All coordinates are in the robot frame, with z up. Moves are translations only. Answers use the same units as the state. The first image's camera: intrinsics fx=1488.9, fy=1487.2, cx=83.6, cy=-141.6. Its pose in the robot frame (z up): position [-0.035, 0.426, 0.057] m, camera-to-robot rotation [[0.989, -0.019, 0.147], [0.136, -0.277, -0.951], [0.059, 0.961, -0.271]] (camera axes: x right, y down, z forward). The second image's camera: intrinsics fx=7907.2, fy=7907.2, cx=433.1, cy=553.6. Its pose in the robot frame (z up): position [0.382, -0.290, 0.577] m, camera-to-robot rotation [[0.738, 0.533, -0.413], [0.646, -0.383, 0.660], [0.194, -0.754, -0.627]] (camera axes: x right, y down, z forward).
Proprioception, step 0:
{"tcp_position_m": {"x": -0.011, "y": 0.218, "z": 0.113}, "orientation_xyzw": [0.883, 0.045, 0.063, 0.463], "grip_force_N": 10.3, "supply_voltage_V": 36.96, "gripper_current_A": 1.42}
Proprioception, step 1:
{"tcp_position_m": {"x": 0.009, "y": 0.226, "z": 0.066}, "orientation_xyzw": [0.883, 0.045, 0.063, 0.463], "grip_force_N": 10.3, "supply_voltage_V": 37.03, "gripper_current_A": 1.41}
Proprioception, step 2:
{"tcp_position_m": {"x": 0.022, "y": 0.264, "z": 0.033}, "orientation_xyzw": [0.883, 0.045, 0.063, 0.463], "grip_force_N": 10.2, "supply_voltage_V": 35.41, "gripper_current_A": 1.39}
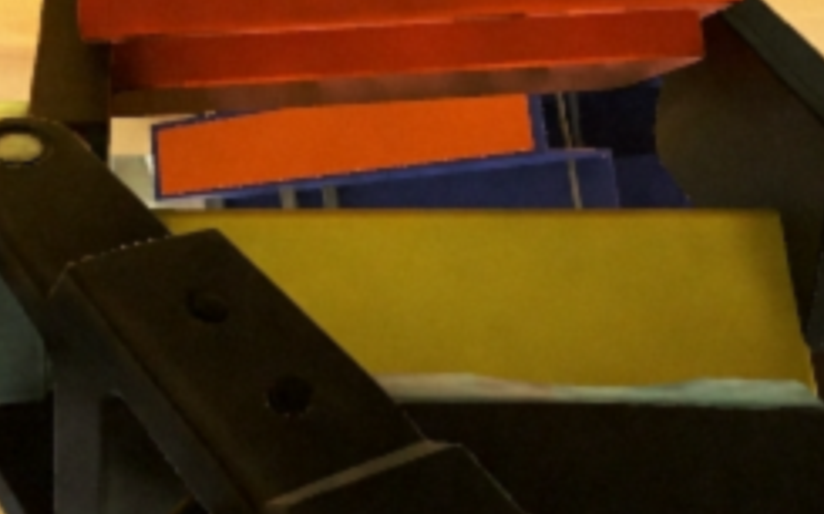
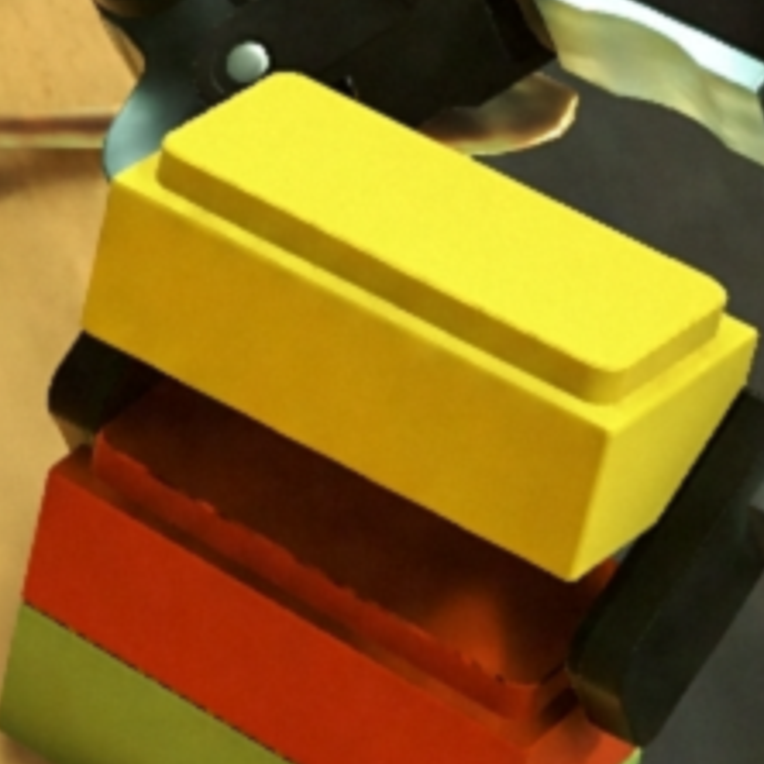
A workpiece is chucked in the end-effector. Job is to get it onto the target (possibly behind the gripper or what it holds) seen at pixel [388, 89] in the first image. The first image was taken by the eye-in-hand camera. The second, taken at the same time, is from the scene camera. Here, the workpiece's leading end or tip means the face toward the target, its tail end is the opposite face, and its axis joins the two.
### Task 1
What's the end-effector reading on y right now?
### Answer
0.264 m
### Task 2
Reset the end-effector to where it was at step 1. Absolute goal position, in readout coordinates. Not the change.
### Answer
{"x": 0.009, "y": 0.226, "z": 0.066}
